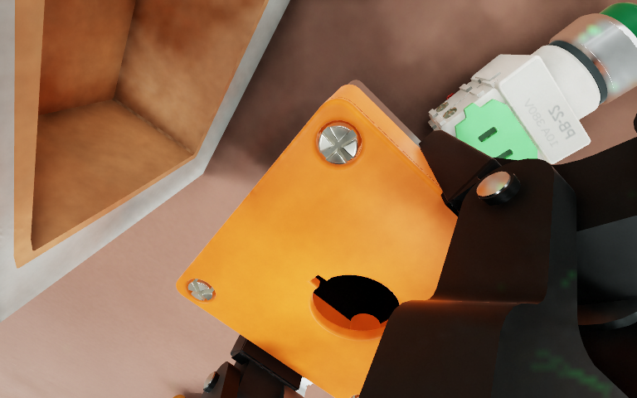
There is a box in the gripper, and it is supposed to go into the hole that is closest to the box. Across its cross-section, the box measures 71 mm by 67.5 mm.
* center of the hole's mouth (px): (167, 102)
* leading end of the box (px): (275, 164)
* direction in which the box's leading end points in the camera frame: [-0.75, -0.63, -0.19]
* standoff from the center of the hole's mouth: 34.1 mm
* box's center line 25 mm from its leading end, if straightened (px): (335, 207)
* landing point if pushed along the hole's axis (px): (185, 100)

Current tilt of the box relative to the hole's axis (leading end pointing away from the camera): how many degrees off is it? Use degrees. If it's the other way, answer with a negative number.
-2

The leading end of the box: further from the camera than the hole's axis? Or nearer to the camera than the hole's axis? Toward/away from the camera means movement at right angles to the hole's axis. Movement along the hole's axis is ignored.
further

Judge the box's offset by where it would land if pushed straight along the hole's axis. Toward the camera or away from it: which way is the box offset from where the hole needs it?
Away

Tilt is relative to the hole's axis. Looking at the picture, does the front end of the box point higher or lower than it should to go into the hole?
higher

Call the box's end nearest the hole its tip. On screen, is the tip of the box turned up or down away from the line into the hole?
up

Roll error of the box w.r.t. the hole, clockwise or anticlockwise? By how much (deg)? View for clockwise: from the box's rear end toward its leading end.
clockwise, 1°

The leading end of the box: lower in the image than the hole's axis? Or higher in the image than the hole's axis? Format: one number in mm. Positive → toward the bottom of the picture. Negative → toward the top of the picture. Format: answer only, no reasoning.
-3.6

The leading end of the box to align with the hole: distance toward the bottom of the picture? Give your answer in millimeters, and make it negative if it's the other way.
3.6
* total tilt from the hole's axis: 5°
